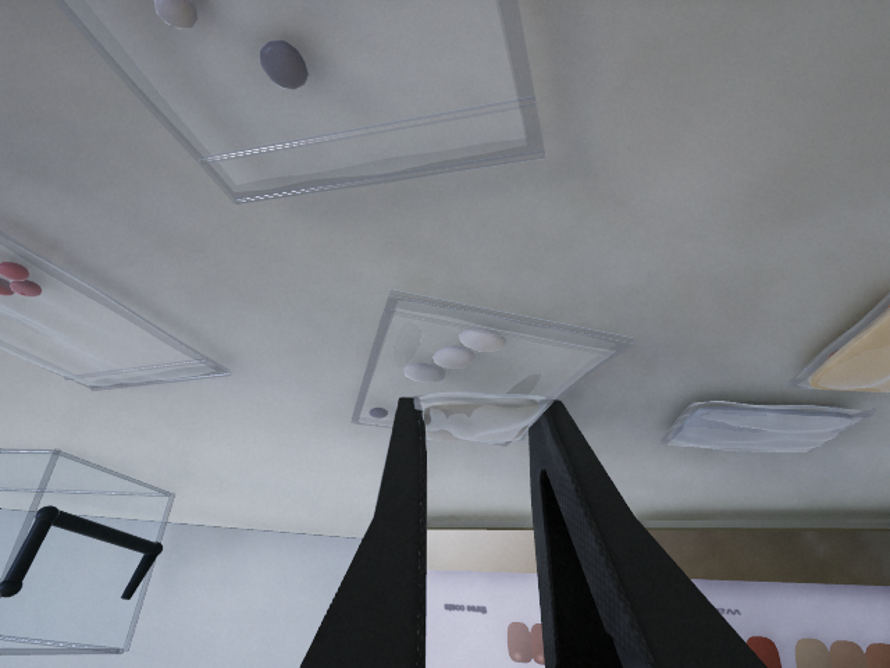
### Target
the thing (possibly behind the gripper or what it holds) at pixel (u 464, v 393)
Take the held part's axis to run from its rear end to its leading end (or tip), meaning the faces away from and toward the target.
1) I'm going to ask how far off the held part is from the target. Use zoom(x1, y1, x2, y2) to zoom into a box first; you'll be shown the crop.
zoom(220, 160, 700, 640)
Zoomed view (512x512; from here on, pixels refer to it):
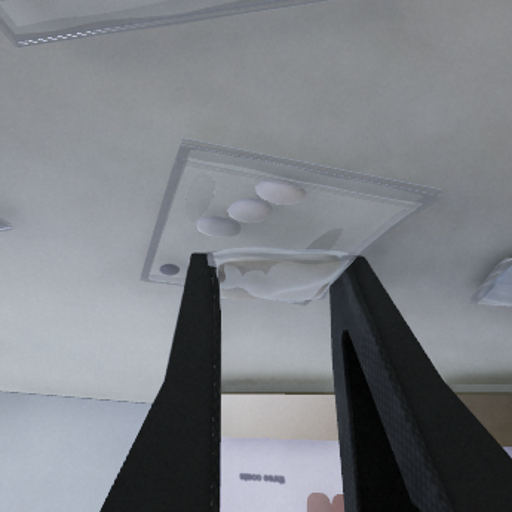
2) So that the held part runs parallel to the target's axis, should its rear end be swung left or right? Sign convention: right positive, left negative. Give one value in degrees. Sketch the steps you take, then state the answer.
Leading end at (275, 265)
10 mm back along its center line: (276, 311)
If it were straight, that would be at (272, 309)
The difference has a component of 3.6 px right
At about 4.67 px/mm, that's 3.6 / 4.67 = 0.8 mm
Its rear end leans asin(0.8 / 10) = 5° that way, so its leading end points left
Answer: -5
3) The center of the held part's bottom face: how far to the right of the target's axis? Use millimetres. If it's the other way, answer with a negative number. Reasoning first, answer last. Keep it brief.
Leading end at (275, 265), target at (261, 249)
Gap along the axis ≈ 3.8 mm
Pushed straight on, it lands at (275, 249)
Its miss has a component of 14.4 px right
Scale that way ≈ 4.45 px/mm
Offset = 14.4 / 4.45 = 3.2 mm
Answer: 3.2
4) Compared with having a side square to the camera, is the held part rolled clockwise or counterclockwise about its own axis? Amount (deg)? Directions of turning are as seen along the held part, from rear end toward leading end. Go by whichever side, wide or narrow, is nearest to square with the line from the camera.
Clockwise, 4°
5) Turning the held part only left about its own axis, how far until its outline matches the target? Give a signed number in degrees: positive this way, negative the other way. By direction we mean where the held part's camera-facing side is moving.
-12
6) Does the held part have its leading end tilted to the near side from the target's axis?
Yes
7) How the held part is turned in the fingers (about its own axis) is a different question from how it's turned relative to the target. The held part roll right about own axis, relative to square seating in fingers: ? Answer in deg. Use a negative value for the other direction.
-5
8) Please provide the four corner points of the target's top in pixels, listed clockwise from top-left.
(179, 146), (445, 197), (309, 308), (140, 283)
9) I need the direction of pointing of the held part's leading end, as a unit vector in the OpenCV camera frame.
[0.00, -0.93, 0.36]
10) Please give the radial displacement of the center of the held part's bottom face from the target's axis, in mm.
3.2 mm
